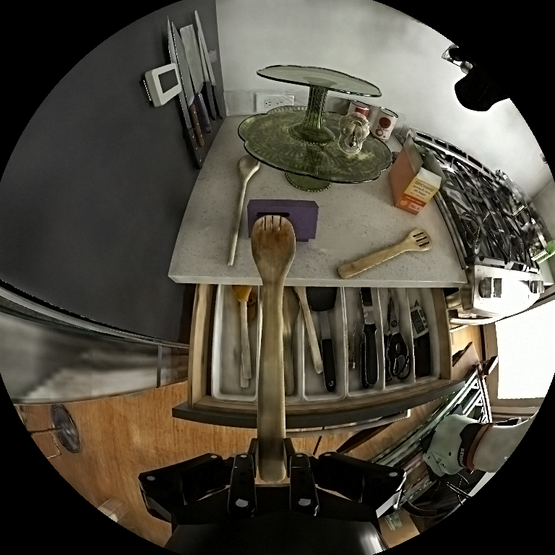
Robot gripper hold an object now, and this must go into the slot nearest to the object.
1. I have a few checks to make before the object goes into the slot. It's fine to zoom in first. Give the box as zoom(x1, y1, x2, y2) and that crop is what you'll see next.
zoom(200, 190, 350, 340)
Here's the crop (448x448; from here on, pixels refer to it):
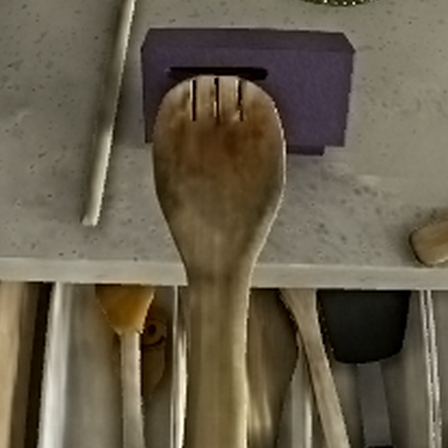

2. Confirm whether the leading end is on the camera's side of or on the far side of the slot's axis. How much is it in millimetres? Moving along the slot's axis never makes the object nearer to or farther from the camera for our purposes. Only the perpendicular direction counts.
0.2 mm to the camera's side

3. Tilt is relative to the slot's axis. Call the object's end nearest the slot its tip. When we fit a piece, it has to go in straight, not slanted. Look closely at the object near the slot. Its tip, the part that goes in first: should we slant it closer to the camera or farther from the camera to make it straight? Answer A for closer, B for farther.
B
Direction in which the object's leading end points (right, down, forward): [-0.01, -0.85, 0.52]
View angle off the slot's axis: 19°
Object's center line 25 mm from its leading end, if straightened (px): (216, 96)
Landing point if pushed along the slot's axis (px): (216, 74)
